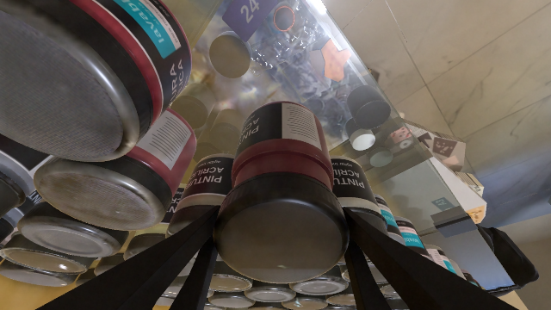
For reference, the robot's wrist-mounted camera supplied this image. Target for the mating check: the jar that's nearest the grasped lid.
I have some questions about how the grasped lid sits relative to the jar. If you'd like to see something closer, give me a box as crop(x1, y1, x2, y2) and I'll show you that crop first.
crop(190, 100, 400, 310)
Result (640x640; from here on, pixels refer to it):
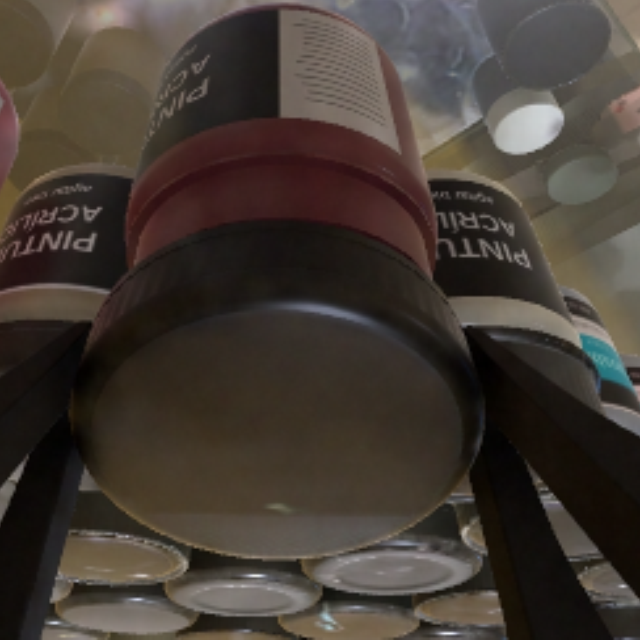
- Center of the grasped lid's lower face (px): (275, 376)
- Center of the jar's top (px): (280, 321)
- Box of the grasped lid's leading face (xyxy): [87, 221, 465, 493]
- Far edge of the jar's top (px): (280, 396)
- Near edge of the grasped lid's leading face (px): (274, 219)
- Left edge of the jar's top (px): (126, 321)
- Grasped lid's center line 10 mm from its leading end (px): (275, 422)
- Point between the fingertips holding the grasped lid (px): (275, 348)
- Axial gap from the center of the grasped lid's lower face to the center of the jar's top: 0.0116 m
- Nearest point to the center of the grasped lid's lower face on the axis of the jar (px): (280, 376)
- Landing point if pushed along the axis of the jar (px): (275, 322)

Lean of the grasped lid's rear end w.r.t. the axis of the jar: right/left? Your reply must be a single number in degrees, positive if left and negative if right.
0

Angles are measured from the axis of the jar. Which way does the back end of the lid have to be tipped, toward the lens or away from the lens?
Away from the lens
